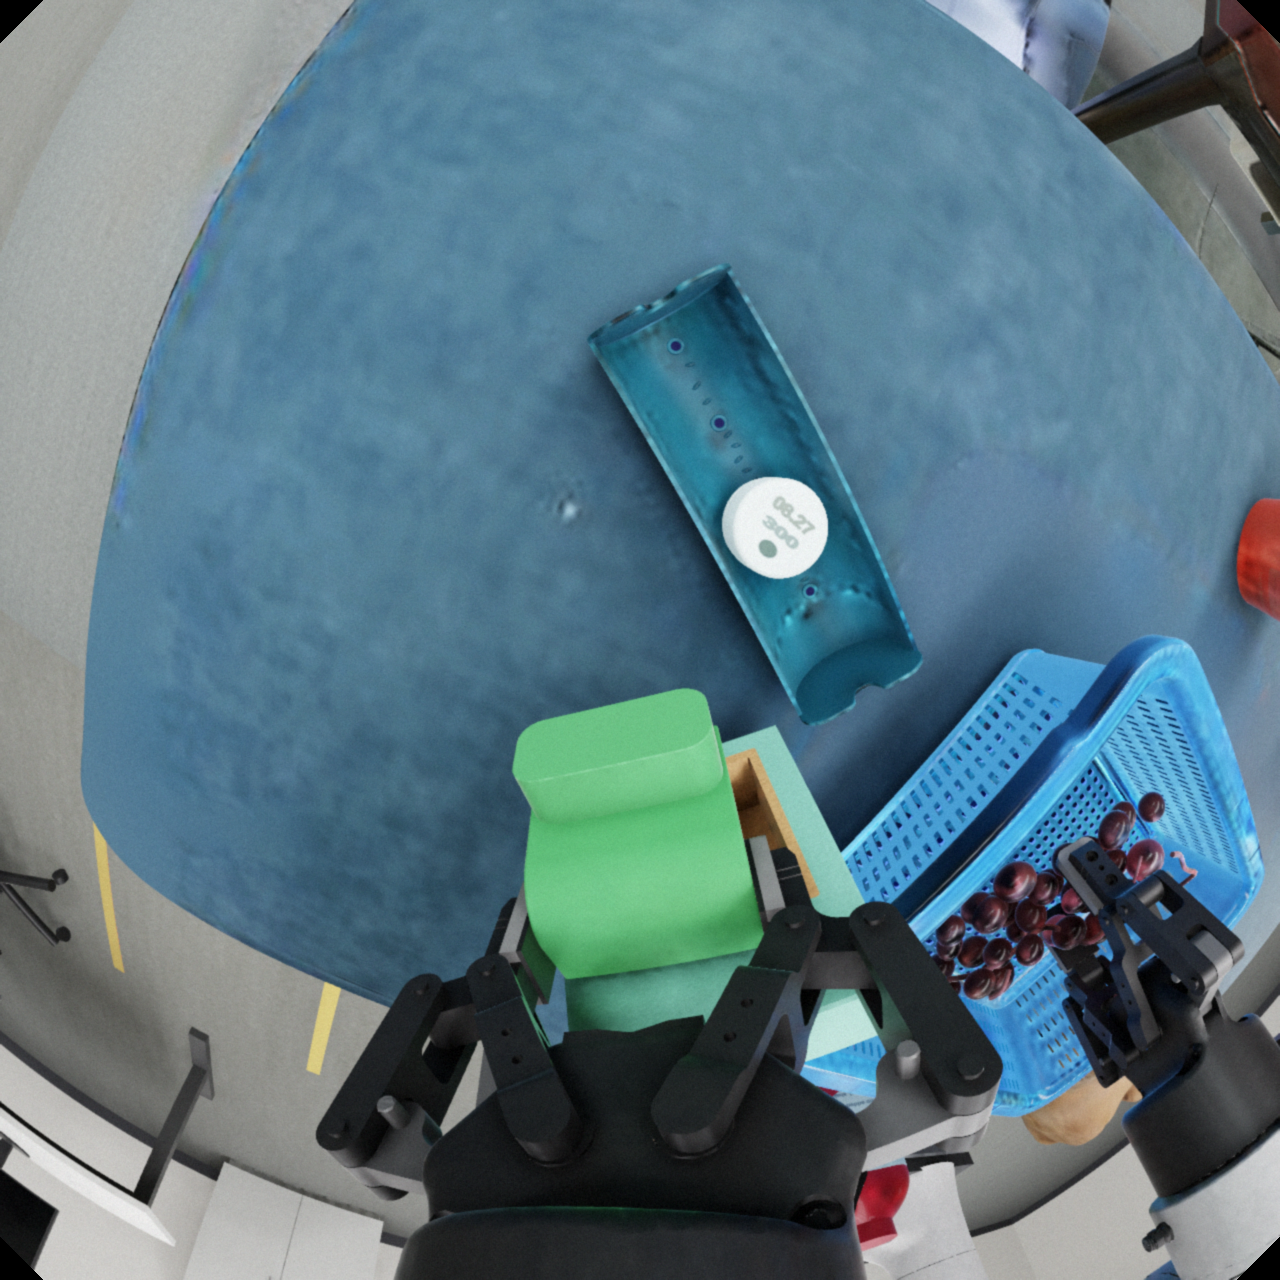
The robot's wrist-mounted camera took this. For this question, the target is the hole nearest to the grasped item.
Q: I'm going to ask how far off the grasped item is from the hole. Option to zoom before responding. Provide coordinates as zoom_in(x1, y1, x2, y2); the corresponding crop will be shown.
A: zoom_in(300, 580, 830, 1110)
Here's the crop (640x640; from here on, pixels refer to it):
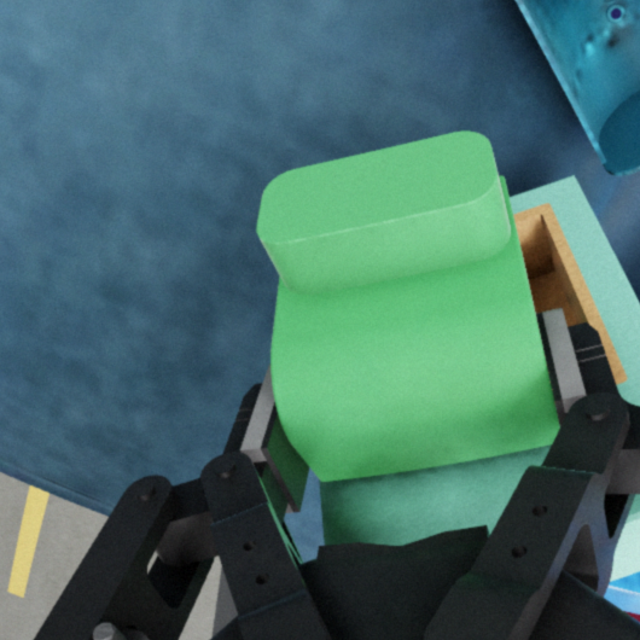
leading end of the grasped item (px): (431, 368)
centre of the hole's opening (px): (464, 321)
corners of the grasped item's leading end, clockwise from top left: (327, 304), (524, 264), (562, 441), (320, 482)
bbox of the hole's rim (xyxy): [348, 213, 610, 447]
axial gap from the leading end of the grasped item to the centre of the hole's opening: 6 mm
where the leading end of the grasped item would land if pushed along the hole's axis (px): (436, 378)
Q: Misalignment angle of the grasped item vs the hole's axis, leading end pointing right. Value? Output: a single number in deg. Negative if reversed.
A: -2
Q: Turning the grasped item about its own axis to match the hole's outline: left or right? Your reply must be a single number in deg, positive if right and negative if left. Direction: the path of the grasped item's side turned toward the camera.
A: 6
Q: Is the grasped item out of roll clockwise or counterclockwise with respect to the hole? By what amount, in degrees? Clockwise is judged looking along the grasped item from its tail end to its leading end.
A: 6 degrees clockwise
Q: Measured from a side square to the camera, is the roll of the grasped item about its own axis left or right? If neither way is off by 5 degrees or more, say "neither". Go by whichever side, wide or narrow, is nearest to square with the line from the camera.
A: left
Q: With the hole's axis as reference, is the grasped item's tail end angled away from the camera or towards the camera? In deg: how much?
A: 0 degrees
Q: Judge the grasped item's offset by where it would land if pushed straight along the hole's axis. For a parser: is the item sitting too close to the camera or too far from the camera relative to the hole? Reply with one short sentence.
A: It is too close to the camera.
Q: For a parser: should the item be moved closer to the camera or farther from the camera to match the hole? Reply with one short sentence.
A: It should be moved farther from the camera.
